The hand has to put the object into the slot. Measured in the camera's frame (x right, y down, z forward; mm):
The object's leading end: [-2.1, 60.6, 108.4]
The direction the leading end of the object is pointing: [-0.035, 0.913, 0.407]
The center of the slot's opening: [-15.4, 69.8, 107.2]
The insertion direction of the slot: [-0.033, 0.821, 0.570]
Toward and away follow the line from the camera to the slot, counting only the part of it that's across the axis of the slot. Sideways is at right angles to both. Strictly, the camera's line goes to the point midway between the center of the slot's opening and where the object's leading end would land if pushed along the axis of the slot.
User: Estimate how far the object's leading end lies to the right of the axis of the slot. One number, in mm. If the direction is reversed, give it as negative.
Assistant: +13.6
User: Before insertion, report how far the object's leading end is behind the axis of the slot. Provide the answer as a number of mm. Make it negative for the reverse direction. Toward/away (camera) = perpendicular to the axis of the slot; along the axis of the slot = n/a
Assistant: +5.0
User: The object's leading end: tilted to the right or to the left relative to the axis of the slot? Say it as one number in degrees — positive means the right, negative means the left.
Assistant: -1
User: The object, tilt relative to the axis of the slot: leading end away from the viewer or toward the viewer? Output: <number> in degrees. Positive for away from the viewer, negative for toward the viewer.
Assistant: -11
